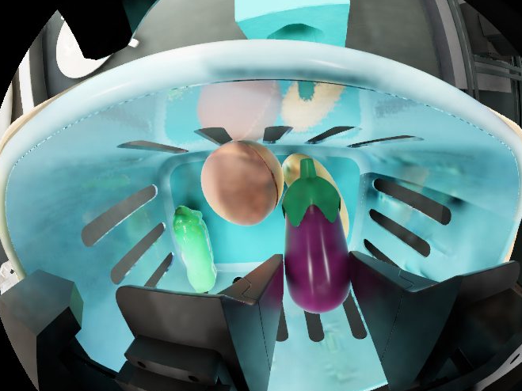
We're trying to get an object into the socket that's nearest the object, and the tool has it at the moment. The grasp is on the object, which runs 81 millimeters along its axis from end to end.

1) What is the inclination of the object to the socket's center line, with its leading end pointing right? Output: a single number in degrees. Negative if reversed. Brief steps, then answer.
Leading end at (306, 158)
50 mm back along its center line: (316, 259)
If it were straight, that would be at (316, 259)
The difference has a component of 0.2 px left
At about 1.98 px/mm, that's 0.2 / 1.98 = 0.1 mm
Its rear end leans asin(0.1 / 50) = 0° that way
Answer: 0
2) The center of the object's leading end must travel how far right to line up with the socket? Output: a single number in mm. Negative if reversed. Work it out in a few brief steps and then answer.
Leading end at (306, 158), socket at (295, 40)
Gap along the axis ≈ 64.4 mm
Pushed straight in, it lands at (290, 39)
Its miss has a component of 4.8 px left
Scale that way ≈ 1.97 px/mm
Offset = 4.8 / 1.97 = 2.4 mm
Answer: +2.4
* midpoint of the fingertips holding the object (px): (315, 262)
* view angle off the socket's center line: 56°
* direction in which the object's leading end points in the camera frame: [-0.12, -0.97, -0.21]
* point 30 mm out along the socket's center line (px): (302, 89)
